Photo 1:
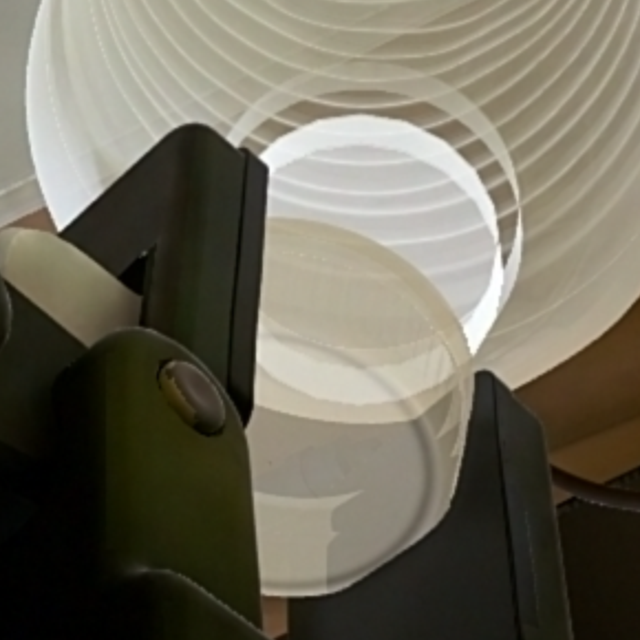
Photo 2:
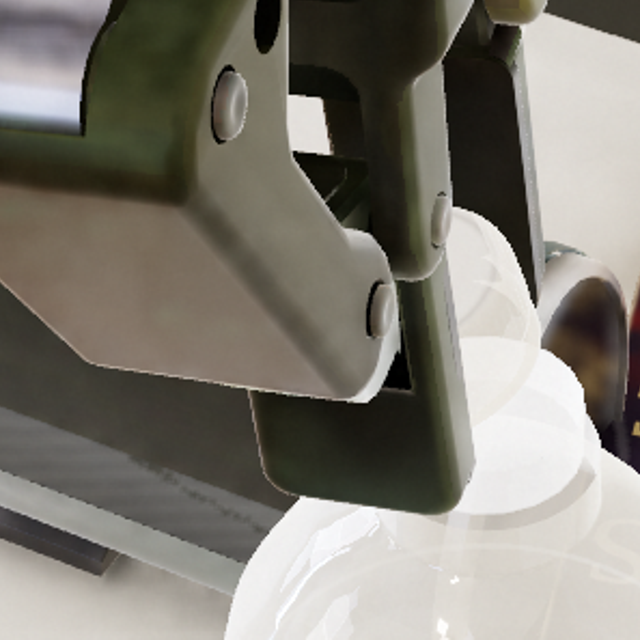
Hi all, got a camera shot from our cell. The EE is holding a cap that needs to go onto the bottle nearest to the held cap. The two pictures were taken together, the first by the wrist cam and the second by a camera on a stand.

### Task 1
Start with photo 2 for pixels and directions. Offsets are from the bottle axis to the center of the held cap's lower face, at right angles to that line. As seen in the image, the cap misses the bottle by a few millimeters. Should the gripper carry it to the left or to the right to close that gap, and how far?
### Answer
To the right, 7 mm
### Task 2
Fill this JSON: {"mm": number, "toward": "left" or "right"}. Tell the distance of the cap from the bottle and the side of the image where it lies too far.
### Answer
{"mm": 7, "toward": "left"}
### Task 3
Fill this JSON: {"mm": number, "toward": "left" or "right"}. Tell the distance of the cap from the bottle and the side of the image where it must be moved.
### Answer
{"mm": 7, "toward": "right"}
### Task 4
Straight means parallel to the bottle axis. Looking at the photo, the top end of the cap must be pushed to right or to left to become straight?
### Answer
right
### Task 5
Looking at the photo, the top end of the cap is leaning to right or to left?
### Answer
left
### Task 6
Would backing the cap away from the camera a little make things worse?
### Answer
Yes
